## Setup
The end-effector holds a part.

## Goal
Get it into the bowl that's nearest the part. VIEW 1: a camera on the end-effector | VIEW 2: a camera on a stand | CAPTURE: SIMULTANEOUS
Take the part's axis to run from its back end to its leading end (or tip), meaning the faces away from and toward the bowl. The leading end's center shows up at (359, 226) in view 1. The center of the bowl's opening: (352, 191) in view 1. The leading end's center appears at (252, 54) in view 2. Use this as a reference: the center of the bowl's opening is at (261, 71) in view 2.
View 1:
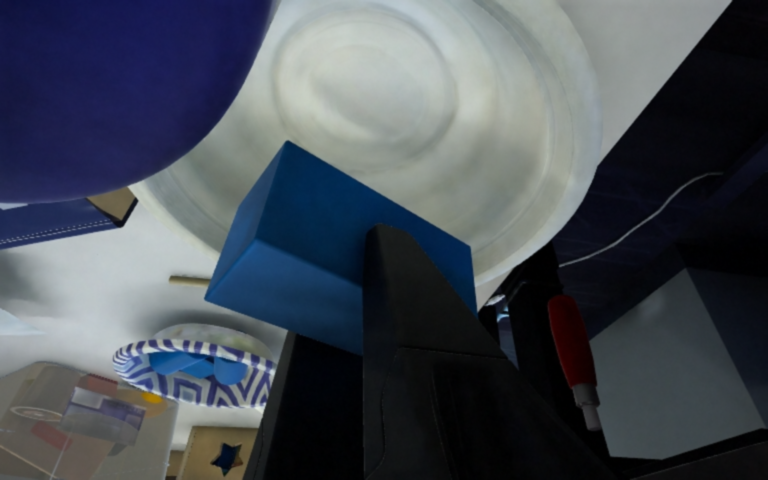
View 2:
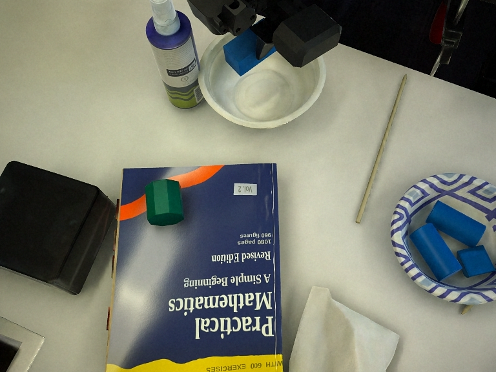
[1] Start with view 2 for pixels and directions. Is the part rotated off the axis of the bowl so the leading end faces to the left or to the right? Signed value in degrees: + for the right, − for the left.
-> 1

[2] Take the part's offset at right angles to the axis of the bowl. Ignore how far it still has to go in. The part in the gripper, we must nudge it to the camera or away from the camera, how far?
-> To the camera, 7 mm.

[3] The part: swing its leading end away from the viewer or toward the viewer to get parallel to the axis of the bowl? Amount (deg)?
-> toward, 1 deg

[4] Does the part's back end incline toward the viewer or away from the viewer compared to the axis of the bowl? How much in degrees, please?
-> toward, 1 deg
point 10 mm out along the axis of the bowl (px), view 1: (350, 213)
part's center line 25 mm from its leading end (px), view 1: (350, 303)
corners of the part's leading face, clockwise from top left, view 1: (287, 138), (471, 245), (407, 286), (238, 205)
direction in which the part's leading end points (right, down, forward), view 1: [0.05, -0.77, 0.63]
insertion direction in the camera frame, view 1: [0.03, -0.78, 0.62]
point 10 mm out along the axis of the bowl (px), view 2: (261, 66)
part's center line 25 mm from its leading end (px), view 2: (251, 42)
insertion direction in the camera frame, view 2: [0.06, 0.39, 0.92]
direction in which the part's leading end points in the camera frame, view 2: [0.07, 0.37, 0.92]
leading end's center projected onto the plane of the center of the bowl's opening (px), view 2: (253, 66)
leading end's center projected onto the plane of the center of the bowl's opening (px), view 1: (364, 168)

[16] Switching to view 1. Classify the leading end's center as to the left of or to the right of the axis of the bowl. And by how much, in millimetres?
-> right, 3 mm

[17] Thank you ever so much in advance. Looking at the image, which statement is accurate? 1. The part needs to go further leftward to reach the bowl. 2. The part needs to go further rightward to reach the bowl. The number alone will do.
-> 1
